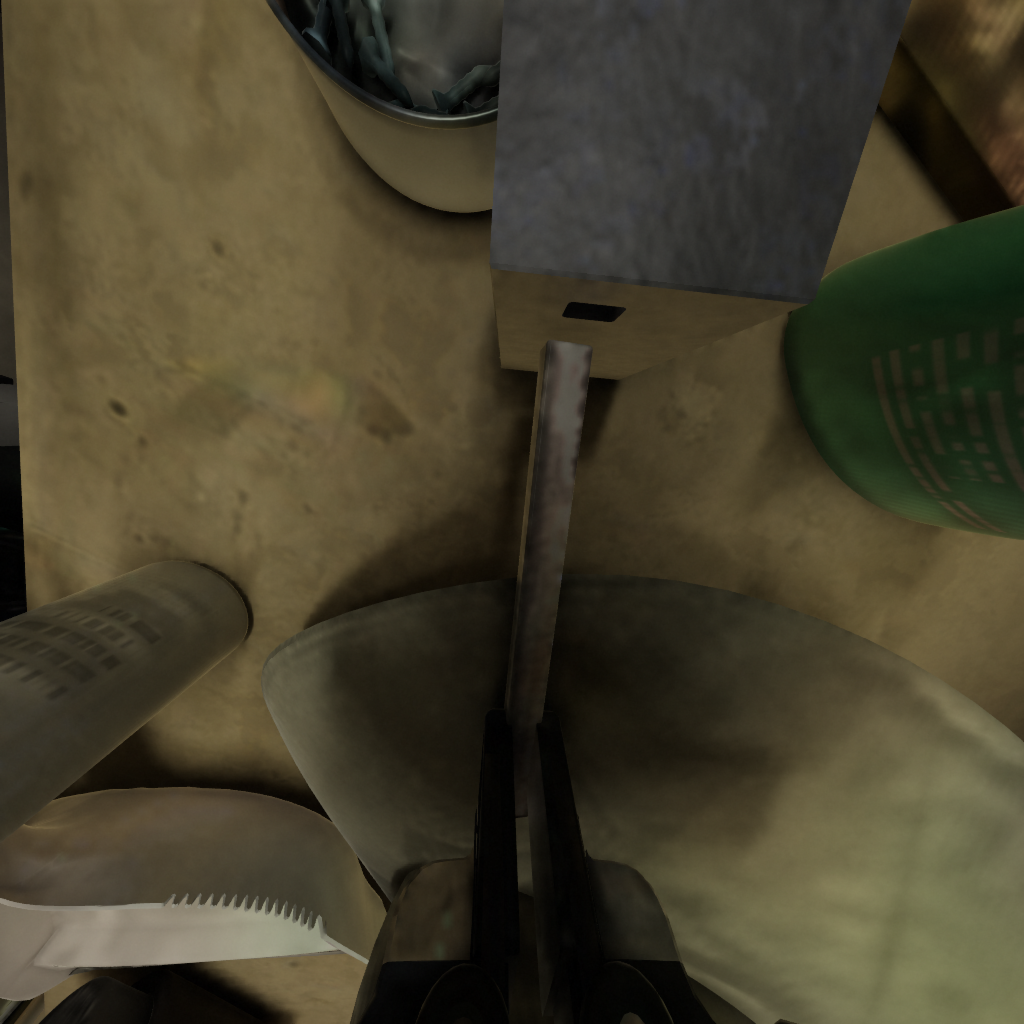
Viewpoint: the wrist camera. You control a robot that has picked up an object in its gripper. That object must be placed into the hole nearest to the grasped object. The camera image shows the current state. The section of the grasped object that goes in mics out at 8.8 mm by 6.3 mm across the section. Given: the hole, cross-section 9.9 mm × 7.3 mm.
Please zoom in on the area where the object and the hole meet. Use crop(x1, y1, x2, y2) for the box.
crop(410, 200, 700, 490)
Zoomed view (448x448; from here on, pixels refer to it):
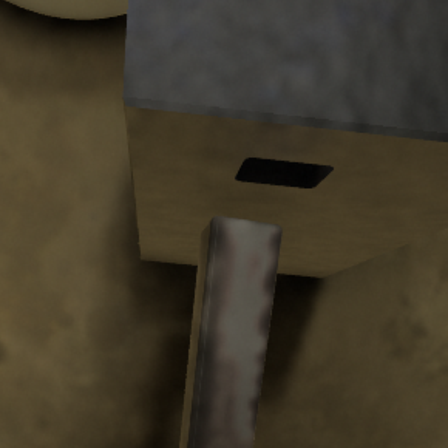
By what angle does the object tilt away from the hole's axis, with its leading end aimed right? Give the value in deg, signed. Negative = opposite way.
-0.4
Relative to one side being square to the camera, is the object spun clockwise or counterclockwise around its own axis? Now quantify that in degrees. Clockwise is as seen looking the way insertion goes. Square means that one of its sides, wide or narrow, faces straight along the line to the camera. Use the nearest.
clockwise, 16.1°
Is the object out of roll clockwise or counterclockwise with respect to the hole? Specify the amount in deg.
clockwise, 6.9°
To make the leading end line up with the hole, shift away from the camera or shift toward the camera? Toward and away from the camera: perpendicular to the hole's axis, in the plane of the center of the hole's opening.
toward
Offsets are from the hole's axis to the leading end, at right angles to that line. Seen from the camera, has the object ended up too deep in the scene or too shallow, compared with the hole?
Too deep
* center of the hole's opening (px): (281,174)
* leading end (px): (241,226)
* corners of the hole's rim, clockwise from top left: (245,156), (336,166), (313,189), (233,180)
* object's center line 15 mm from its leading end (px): (226,353)
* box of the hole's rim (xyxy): [233, 156, 336, 189]
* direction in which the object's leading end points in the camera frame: [0.09, -0.97, -0.23]
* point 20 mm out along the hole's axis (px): (256,354)
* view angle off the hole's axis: 71.8°
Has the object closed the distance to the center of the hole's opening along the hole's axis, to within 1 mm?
no
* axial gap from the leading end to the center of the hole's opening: 5.2 mm
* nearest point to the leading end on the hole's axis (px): (274,224)
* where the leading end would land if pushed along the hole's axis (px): (247,177)
